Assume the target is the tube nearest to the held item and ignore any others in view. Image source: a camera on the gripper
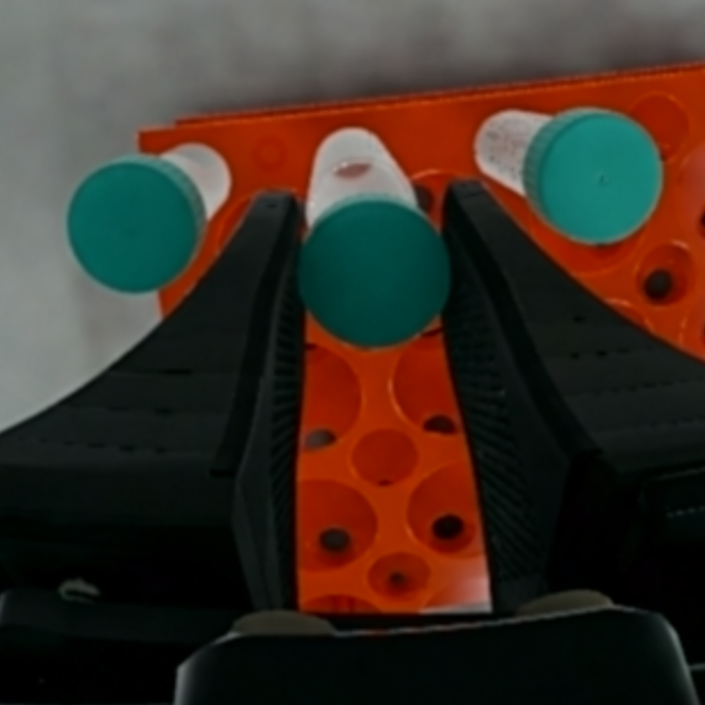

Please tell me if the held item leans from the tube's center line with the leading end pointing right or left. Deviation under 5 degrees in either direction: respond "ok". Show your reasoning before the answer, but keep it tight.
Leading end at [372, 264]
10 mm back along its center line: [374, 275]
If it were straight, that would be at [376, 280]
The difference has a component of 1.3 px left
At about 7.38 px/mm, that's 1.3 / 7.38 = 0.2 mm
Its back end leans asin(0.2 / 10) = 1° that way, so its leading end points right
So: ok
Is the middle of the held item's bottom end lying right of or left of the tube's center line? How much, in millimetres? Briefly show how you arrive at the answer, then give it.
Leading end at [372, 264], tube at [361, 210]
Gap along the axis ≈ 4.6 mm
Pushed straight on, it lands at [371, 257]
Its miss has a component of 9.3 px right
Scale that way ≈ 6.57 px/mm
Offset = 9.3 / 6.57 = 1.4 mm
So: right, 1.4 mm
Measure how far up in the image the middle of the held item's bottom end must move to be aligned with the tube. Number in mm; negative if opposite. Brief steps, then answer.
Leading end at [372, 264], tube at [361, 210]
Gap along the axis ≈ 4.6 mm
Pushed straight on, it lands at [371, 257]
Its miss has a component of 47.2 px down in the image
Scale that way ≈ 6.4 px/mm
Offset = 47.2 / 6.4 = 7.4 mm
So: 7.4
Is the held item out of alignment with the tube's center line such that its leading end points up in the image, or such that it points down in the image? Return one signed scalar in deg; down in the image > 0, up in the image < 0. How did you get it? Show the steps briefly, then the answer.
Leading end at [372, 264]
10 mm back along its center line: [374, 275]
If it were straight, that would be at [376, 280]
The difference has a component of 4.7 px up in the image
At about 7.08 px/mm, that's 4.7 / 7.08 = 0.7 mm
Its back end leans asin(0.7 / 10) = 4° that way, so its leading end points down in the image
So: 4
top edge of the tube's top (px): [361, 155]
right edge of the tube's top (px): [416, 209]
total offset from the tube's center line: 7.5 mm
